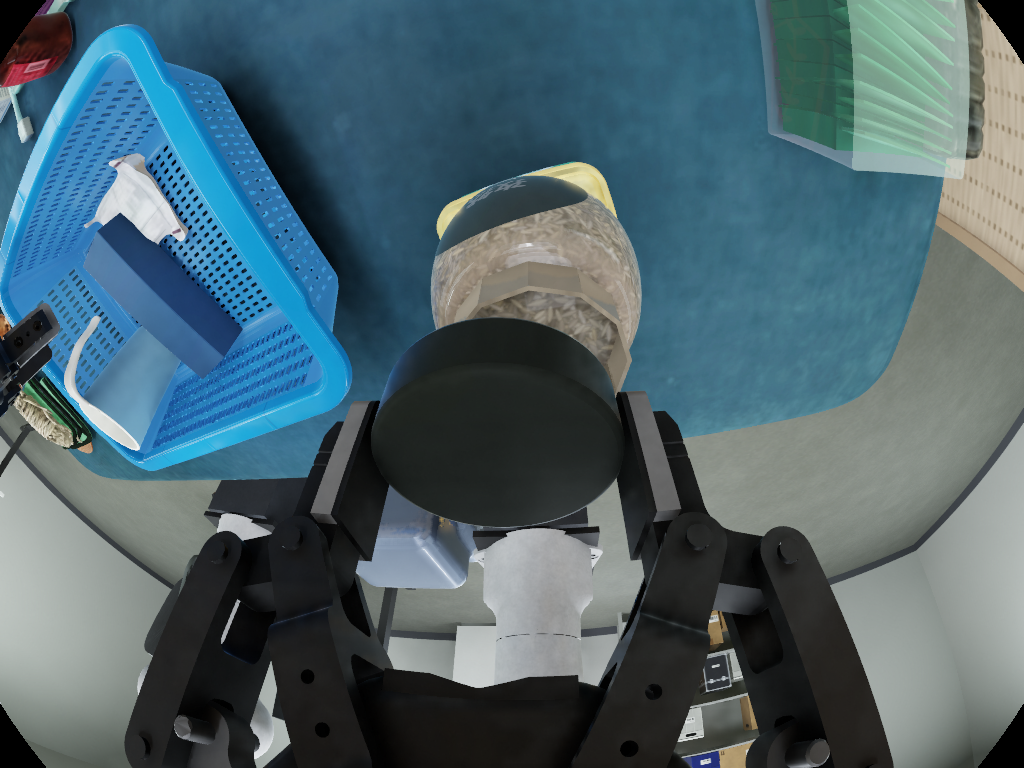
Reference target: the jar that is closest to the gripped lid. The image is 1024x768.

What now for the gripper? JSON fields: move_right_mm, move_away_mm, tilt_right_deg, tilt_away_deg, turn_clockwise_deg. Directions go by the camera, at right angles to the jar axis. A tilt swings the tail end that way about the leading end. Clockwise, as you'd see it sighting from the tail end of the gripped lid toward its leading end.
{"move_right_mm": 11.4, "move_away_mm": -1.7, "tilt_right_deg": -1, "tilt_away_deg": 0, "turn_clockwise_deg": 0}
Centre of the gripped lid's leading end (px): [499, 411]
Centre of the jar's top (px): [539, 368]
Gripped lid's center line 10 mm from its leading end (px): [498, 438]
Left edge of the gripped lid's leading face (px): [389, 410]
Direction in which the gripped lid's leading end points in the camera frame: [0.01, -0.67, 0.75]
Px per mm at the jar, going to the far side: 2.6

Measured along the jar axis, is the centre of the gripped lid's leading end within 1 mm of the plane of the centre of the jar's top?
No
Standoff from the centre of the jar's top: 16.9 mm
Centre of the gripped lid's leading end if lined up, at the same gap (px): [541, 407]
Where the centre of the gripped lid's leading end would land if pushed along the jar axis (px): [502, 372]
